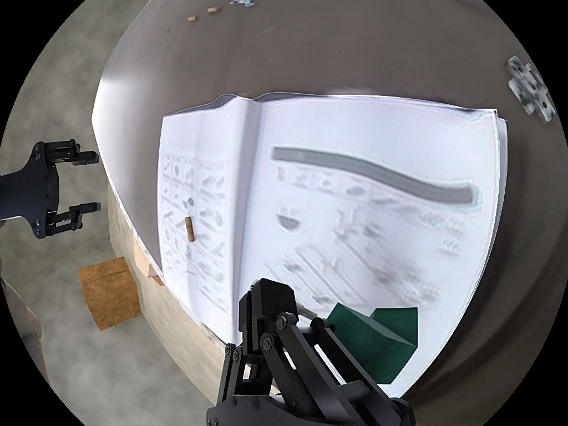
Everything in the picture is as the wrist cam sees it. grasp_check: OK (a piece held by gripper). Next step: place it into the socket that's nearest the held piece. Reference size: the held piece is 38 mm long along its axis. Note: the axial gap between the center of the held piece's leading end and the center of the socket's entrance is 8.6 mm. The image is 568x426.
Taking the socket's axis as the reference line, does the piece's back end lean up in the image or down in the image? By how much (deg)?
1.1 deg up
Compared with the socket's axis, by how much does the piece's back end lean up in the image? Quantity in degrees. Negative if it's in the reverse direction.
1.1
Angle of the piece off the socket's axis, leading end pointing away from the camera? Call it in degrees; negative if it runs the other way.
-1.1
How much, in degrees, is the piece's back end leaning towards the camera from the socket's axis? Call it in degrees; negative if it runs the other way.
-1.1
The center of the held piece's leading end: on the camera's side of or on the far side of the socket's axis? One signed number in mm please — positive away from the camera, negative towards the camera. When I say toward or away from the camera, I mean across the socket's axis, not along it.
6.1
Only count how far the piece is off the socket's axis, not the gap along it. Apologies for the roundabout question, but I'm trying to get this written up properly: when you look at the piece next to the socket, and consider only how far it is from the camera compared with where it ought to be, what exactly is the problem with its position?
It's too far from the camera
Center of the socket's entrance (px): [330, 330]
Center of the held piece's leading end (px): [314, 317]
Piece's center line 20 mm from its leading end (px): [284, 302]
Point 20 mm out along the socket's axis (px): [300, 318]
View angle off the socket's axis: 50.0 deg
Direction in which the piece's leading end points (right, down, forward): [0.81, 0.57, 0.18]
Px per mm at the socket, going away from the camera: 1.2
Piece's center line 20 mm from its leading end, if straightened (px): [284, 302]
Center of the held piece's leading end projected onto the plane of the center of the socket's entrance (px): [326, 322]
